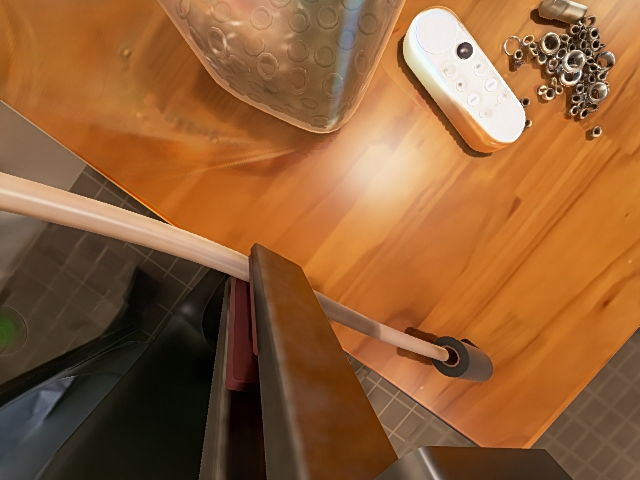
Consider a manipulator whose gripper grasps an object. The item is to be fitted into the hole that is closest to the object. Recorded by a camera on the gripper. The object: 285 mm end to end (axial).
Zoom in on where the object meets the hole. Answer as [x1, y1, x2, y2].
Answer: [390, 290, 490, 390]
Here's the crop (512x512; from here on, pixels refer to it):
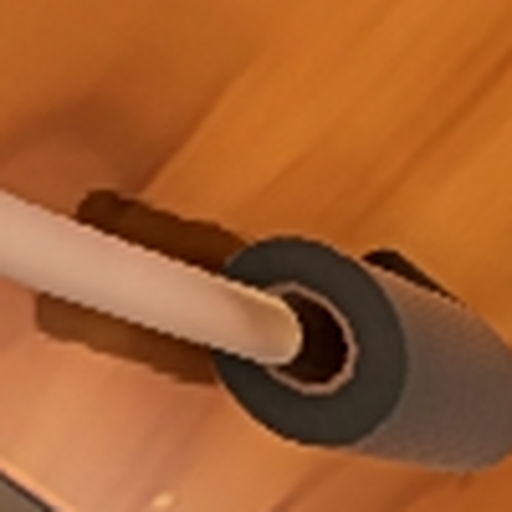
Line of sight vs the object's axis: 25°
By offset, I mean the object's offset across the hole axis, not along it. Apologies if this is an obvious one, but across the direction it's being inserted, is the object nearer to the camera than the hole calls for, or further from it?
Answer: further
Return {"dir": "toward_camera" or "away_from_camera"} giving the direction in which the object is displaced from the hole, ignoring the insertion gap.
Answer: {"dir": "away_from_camera"}
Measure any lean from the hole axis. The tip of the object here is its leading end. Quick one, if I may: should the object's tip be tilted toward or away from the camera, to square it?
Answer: Away
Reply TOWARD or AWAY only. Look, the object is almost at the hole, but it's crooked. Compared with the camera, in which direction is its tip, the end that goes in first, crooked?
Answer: TOWARD
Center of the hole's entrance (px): (299, 337)
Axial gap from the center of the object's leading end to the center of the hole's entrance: 4.8 mm
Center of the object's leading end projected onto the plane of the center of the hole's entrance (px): (283, 333)
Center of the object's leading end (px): (268, 329)
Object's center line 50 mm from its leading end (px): (60, 260)
